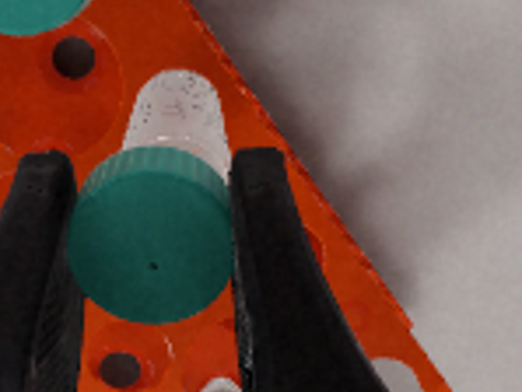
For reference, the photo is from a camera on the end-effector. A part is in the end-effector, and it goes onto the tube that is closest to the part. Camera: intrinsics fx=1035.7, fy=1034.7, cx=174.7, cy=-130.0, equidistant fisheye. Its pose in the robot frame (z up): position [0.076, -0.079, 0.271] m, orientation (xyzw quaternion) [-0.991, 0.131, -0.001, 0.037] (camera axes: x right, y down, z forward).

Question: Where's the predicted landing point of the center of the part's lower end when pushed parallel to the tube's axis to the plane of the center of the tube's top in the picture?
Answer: (155, 217)

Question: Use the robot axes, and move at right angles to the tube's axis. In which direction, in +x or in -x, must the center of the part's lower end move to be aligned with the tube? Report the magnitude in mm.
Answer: 3.2 mm +x

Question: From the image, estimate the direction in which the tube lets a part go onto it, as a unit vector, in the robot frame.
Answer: [0.00, 0.00, -1.00]

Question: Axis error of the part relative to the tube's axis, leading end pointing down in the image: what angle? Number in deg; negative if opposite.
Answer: -6

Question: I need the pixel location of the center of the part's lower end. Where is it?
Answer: (155, 221)

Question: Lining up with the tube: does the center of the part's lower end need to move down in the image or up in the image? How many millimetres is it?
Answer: 3.5 mm up

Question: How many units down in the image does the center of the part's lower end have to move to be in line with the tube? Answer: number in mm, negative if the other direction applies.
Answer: -3.5

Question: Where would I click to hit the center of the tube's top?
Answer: (173, 192)

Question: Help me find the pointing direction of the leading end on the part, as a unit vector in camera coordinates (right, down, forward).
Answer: [0.03, -0.02, 1.00]

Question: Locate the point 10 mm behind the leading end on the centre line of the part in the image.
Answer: (151, 249)
